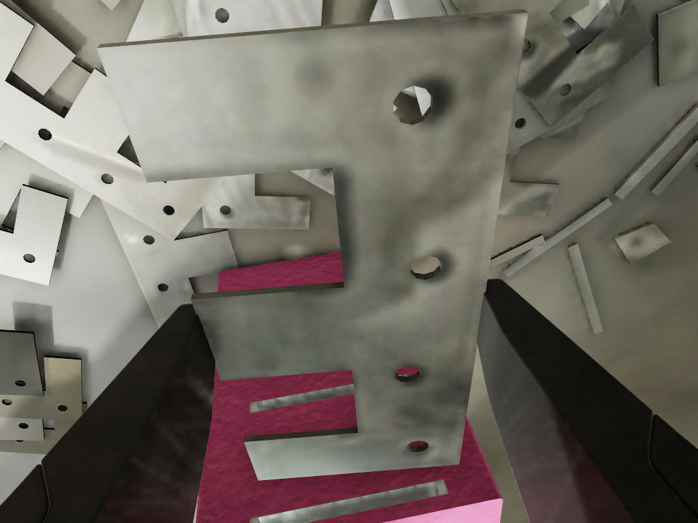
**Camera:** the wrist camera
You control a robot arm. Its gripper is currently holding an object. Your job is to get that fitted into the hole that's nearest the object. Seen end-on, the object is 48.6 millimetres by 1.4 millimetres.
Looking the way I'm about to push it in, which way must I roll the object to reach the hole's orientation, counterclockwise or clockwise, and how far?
Counterclockwise, 7°.
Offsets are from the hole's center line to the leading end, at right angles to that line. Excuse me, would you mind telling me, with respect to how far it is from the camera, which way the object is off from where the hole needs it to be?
Too near the camera
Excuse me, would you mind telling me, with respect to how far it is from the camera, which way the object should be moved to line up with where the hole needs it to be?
Farther from the camera
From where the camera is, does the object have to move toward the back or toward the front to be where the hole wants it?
back
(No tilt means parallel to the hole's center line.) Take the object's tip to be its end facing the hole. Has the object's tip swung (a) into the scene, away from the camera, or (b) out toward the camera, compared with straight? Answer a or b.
a
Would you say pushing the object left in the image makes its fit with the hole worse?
No
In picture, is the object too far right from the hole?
Yes
